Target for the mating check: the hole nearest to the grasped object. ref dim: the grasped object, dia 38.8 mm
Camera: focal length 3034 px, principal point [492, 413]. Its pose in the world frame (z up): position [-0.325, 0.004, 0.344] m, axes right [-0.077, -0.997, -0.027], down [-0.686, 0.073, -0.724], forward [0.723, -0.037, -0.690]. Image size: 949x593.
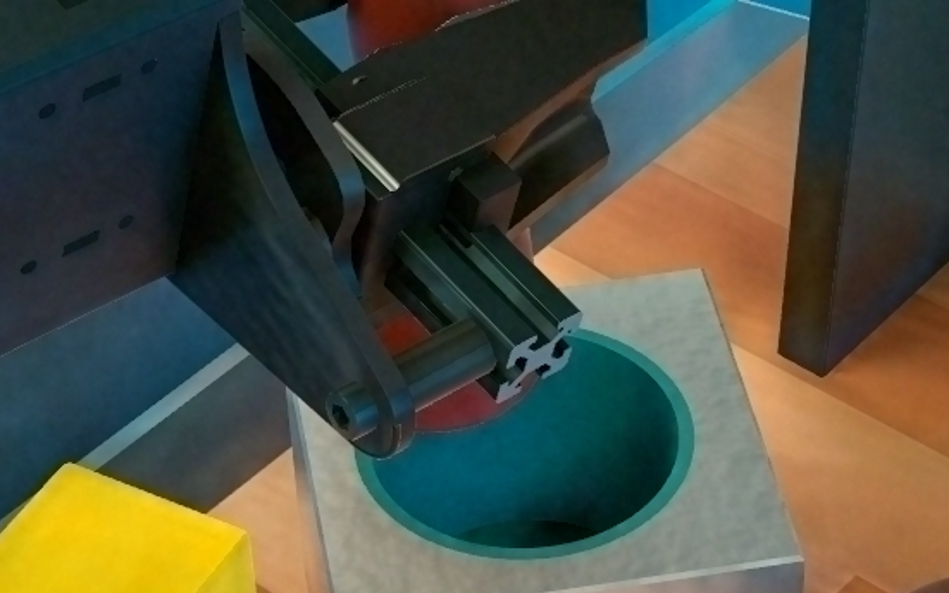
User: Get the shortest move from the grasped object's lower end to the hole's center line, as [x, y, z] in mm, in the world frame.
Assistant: [-9.4, -15.3, 0.0]
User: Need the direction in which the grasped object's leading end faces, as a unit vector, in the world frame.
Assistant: [0.06, 0.19, -0.98]
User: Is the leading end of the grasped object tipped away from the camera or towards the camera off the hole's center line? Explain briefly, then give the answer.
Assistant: If it were straight, the grasped object would be seen about 48° from end-on
It's seen about 46° from end-on
Its top leans 48 - 46 = 2° towards the camera, so its leading end points away from the camera
Final answer: Away
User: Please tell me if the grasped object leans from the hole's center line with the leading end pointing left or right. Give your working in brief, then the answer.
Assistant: Leading end at [405, 333]
50 mm back along its center line: [464, 53]
If it were straight, that would be at [387, 39]
The difference has a component of 76.4 px right
At about 7.93 px/mm, that's 76.4 / 7.93 = 9.6 mm
Its top leans asin(9.6 / 50) = 11° that way, so its leading end points left
Final answer: Left
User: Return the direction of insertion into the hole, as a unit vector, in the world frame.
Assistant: [0.00, 0.00, -1.00]
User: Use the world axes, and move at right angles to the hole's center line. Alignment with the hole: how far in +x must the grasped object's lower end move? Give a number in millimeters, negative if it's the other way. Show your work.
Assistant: Move right ≈ 15.7 mm, along [-0.04, -1.00, 0.00]
Move away from the camera ≈ -8.8 mm, along [1.00, -0.04, 0.00]
x: 15.7 × -0.04 + -8.8 × 1.0 = -9.4 mm
Final answer: -9.4
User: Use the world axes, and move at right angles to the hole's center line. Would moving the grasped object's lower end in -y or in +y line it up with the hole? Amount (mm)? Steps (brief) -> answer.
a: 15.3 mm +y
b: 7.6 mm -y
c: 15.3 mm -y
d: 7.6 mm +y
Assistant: Move right ≈ 15.7 mm, along [-0.04, -1.00, 0.00]
Move away from the camera ≈ -8.8 mm, along [1.00, -0.04, 0.00]
y: 15.7 × -1.0 + -8.8 × -0.04 = -15.3 mm
Final answer: c
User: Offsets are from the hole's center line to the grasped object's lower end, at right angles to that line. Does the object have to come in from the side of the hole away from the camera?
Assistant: Yes
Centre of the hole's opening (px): [523, 436]
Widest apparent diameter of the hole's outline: 310 px
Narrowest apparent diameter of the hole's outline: 215 px
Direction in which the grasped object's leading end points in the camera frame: [-0.17, 0.69, 0.71]
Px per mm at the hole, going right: 7.2
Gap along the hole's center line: 12.2 mm
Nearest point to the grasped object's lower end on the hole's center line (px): [522, 371]
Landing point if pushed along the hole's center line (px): [409, 397]
